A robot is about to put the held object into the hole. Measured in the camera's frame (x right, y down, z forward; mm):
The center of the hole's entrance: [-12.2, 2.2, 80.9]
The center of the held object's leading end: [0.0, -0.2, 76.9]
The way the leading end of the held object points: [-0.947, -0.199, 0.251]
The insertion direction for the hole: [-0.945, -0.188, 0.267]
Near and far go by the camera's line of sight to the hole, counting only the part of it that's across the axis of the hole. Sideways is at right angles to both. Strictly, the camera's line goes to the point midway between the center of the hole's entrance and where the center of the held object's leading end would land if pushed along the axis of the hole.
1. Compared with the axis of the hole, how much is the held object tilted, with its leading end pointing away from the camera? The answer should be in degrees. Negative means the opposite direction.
-1
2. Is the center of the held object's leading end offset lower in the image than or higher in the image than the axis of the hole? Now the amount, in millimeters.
Higher, 4.7 mm
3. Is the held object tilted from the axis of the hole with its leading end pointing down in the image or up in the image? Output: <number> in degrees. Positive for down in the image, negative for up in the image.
-1
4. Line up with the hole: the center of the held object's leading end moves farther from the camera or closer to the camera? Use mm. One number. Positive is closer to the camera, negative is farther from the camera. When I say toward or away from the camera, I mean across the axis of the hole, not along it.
-1.0
